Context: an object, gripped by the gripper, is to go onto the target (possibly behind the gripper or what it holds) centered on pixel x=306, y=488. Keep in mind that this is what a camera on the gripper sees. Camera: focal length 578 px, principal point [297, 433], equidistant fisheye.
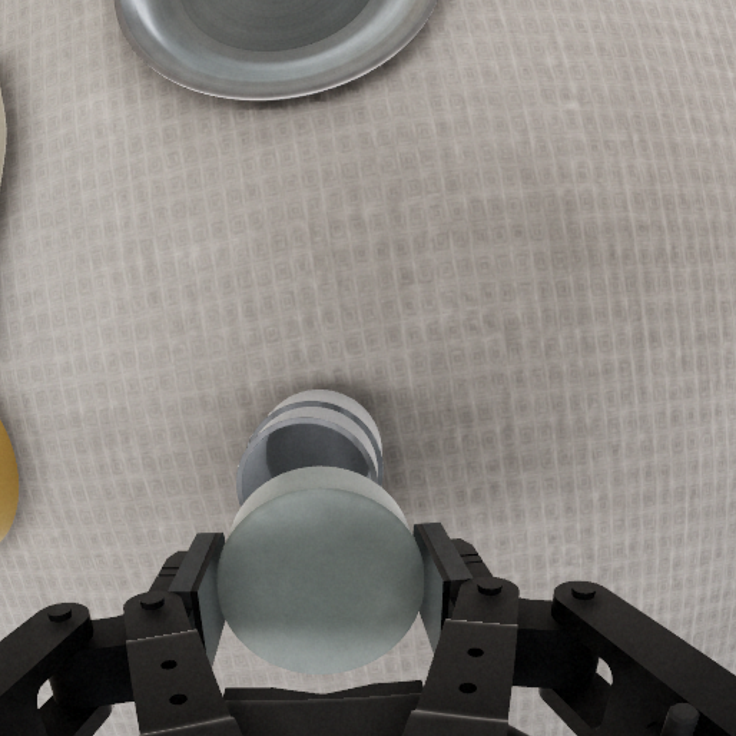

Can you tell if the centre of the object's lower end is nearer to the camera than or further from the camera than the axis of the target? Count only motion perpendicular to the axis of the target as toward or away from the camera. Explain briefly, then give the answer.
Leading end at [319, 555], target at [306, 488]
Gap along the axis ≈ 23.8 mm
Pushed straight on, it lands at [326, 525]
Its miss has a component of 30.5 px further from the camera
Scale that way ≈ 2.99 px/mm
Offset = 30.5 / 2.99 = 10.2 mm
Answer: Further
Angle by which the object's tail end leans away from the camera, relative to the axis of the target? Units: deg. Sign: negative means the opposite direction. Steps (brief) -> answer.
If it were straight, the object would be seen about 24° from end-on
It's seen about 23° from end-on
Its tail end leans 24 - 23 = 1° nearer to the camera, so its leading end points further from the camera
Answer: -1
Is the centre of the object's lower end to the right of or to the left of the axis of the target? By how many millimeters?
Right, 9.2 mm
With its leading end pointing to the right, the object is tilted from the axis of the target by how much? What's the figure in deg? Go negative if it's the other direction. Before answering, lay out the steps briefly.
Leading end at [319, 555]
20 mm back along its center line: [320, 586]
If it were straight, that would be at [313, 587]
The difference has a component of 7.2 px to the right
At about 4.05 px/mm, that's 7.2 / 4.05 = 1.8 mm
Its tail end leans asin(1.8 / 20) = 5° that way, so its leading end points to the left
Answer: -5
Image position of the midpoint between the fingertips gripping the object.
[320, 567]
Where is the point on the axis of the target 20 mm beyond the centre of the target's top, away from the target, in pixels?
[298, 508]
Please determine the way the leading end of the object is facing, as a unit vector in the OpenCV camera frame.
[0.03, -0.19, 0.98]
